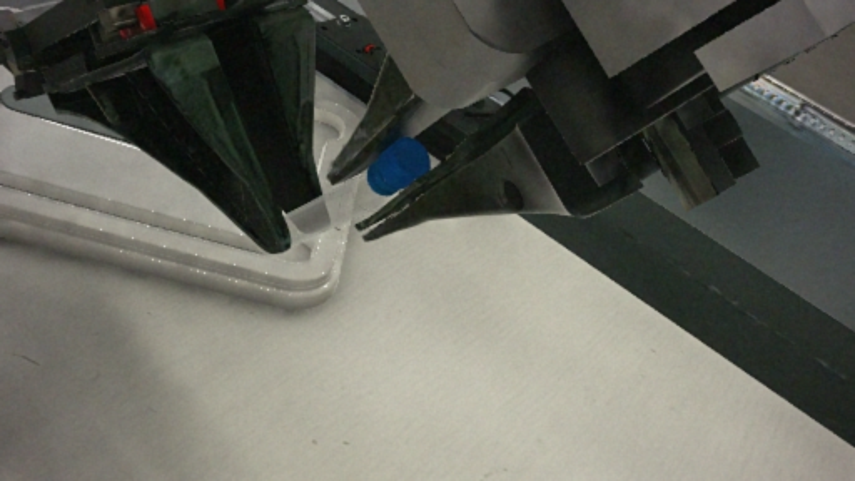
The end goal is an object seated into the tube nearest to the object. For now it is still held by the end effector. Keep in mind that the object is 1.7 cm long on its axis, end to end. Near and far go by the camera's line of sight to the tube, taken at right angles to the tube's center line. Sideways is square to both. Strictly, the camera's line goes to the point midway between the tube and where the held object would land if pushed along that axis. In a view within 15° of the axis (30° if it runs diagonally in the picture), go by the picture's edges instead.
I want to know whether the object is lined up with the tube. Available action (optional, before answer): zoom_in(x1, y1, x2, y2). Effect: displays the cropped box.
zoom_in(250, 90, 420, 260)
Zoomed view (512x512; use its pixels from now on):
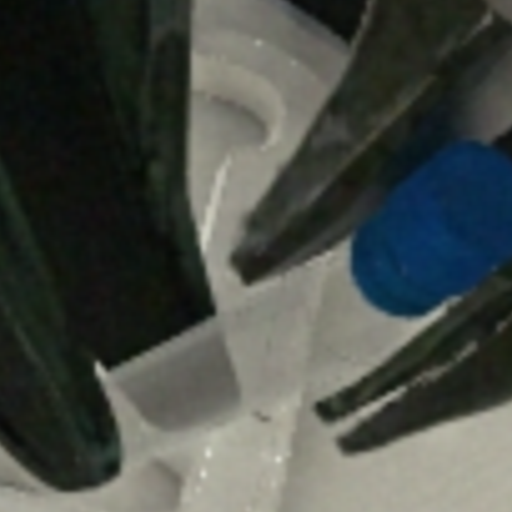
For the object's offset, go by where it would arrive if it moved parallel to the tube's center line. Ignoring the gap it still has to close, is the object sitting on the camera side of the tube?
Yes
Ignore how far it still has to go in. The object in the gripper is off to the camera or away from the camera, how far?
To the camera, 6 mm.
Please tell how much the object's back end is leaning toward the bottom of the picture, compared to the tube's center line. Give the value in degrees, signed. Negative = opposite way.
-7
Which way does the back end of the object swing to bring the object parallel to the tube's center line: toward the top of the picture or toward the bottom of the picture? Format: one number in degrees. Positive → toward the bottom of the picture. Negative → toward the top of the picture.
7
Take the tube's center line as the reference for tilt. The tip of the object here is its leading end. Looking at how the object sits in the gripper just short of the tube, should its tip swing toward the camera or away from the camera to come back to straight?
Its tip should swing 6° away from the camera.
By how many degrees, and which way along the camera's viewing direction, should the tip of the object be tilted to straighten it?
6° away from the camera
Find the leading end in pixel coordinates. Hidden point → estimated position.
(389, 273)
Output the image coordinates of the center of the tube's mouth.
(356, 307)
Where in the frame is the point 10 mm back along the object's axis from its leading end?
(446, 231)
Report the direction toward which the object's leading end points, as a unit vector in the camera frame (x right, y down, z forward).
[-0.59, 0.35, 0.73]
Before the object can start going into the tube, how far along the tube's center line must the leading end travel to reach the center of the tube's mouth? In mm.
15 mm
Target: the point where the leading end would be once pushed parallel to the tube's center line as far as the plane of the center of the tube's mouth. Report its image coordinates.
(308, 312)
